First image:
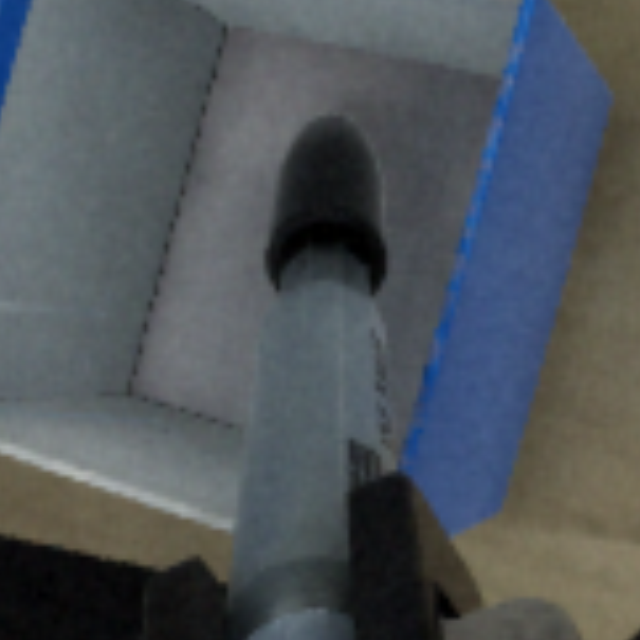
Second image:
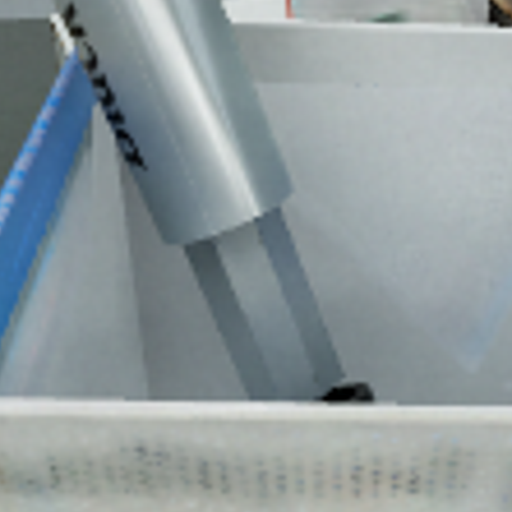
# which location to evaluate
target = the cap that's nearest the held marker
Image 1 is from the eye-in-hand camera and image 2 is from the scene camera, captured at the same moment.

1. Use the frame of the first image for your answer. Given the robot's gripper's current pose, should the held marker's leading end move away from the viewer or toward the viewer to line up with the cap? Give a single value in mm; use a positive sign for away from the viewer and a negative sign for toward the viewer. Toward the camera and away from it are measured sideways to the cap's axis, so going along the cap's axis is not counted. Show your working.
The first image: leading end at [325, 285], cap at [326, 263]
The second image: leading end at [297, 388], cap at [304, 409]
Let g be the gap along the axis, d the offset away from the first image's camera, and s the offset to the right in the first image
s ≈ 0.0 mm
In the first image it looks 3.9 mm out along the axis: 0.51 g + 0.86 d = 3.9
In the second image it looks 3.6 mm out along the axis: 0.98 g + 0.19 d + 0.01 s = 3.6
Solving: g = 3.2 mm, d = 2.7 mm
So: -2.7
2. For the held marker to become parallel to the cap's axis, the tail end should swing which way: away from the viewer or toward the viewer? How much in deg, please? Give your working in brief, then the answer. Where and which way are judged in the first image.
If it were straight, the held marker would be seen about 32° from end-on
It's seen about 21° from end-on
Its tail end leans 32 - 21 = 11° toward the viewer, so its leading end points away from the viewer
So: Away, 11 degrees
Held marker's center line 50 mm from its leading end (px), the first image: [323, 406]
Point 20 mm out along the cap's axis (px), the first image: [323, 324]
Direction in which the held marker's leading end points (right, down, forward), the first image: [0.03, -0.31, 0.95]
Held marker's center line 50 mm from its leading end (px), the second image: [167, 76]
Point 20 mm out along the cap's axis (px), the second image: [258, 290]
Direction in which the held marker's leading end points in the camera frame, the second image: [0.35, 0.85, 0.39]
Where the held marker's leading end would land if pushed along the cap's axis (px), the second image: [304, 406]
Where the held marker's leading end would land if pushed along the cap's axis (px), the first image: [325, 276]
